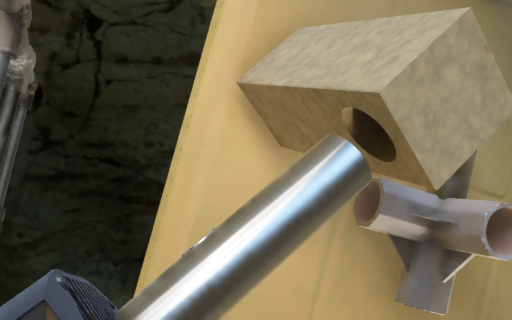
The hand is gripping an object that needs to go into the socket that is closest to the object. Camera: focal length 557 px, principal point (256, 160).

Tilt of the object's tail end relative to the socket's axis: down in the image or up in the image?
Up

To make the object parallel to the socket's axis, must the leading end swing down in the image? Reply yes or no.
No

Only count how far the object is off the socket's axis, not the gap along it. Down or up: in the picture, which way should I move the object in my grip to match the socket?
up

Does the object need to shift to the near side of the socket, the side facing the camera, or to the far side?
far

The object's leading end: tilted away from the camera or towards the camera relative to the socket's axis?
Away

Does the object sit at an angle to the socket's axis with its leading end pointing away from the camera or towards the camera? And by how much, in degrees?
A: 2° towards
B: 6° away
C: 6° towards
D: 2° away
B

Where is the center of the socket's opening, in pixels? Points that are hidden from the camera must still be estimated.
(368, 135)

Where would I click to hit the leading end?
(347, 159)

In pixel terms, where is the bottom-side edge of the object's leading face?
(369, 183)

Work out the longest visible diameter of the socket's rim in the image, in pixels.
72 px

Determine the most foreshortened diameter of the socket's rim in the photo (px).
29 px

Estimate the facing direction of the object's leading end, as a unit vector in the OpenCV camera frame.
[0.73, -0.60, 0.32]

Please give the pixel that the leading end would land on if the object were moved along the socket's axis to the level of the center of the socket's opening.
(372, 135)
